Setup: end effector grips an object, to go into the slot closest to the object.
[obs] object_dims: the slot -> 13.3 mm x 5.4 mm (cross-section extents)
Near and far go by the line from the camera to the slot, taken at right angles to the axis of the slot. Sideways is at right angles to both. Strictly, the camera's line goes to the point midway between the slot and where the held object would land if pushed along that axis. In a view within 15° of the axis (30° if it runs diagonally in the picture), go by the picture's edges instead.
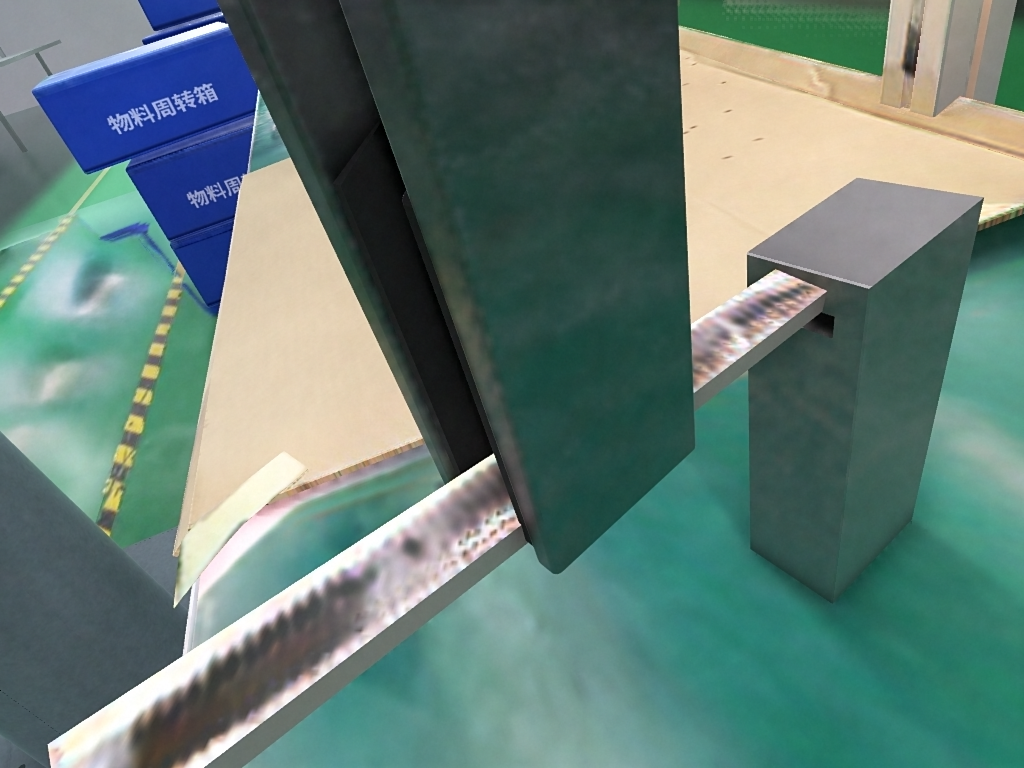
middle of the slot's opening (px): [803, 317]
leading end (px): [800, 288]
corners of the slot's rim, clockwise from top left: [775, 297], [834, 316], [832, 338], [775, 318]
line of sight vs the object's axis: 38 degrees
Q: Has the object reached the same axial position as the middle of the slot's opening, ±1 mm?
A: yes
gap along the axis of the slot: 1 mm
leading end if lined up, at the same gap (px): [800, 319]
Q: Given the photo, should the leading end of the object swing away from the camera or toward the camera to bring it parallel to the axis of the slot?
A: toward
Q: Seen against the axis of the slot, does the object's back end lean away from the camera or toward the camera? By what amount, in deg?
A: toward, 6 degrees
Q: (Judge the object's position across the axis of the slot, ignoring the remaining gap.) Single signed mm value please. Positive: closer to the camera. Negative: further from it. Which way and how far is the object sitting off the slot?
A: 6
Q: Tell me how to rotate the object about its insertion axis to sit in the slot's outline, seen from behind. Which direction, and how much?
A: Counterclockwise, 5 degrees
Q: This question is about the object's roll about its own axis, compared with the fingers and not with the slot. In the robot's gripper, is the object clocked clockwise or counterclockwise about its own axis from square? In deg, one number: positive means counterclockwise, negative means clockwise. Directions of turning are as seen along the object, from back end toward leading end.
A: -6
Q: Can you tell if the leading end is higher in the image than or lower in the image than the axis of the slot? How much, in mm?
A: higher, 5 mm
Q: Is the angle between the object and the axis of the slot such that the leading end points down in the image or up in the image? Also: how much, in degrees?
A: down, 1 degree
